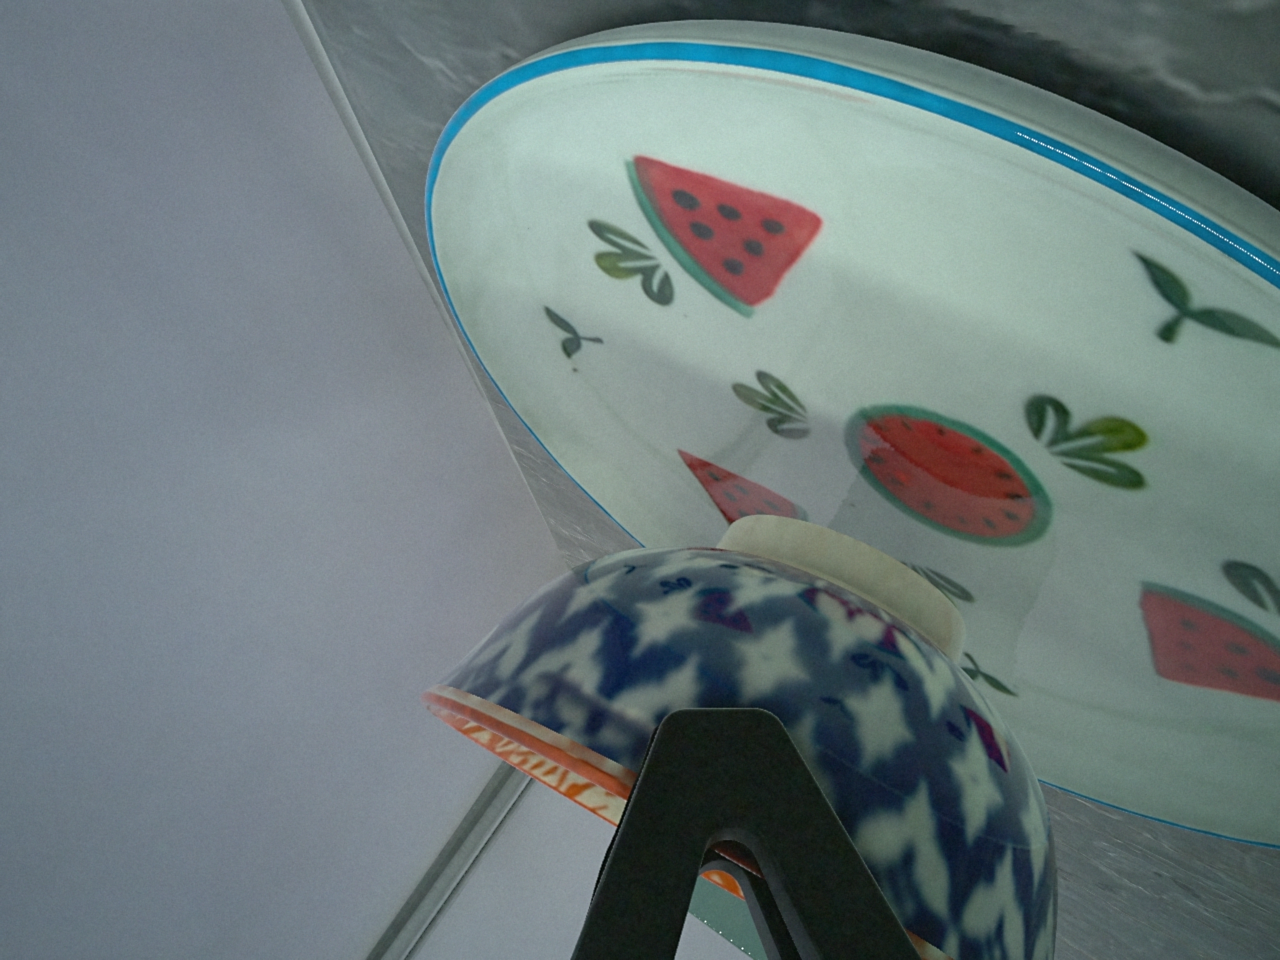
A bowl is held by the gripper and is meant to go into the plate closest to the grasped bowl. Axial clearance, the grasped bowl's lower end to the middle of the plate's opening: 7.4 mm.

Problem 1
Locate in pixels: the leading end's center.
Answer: (843,581)
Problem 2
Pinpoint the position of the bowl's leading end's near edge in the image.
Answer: (870,539)
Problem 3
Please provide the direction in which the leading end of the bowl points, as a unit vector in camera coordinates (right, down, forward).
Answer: [0.47, -0.82, 0.33]
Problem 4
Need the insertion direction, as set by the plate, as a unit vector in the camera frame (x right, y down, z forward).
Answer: [0.56, -0.76, 0.31]
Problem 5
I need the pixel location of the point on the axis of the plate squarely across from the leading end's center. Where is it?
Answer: (847,565)
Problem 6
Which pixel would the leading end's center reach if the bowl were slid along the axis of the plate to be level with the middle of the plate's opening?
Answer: (862,551)
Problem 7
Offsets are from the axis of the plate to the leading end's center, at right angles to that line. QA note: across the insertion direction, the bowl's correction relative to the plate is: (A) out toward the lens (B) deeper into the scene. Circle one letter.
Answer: A
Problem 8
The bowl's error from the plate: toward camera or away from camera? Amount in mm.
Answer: Away from camera, 8.6 mm.
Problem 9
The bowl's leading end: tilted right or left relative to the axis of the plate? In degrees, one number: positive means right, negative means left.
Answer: -6
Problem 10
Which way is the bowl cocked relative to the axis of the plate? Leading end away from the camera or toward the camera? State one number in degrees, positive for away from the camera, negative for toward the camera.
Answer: 0
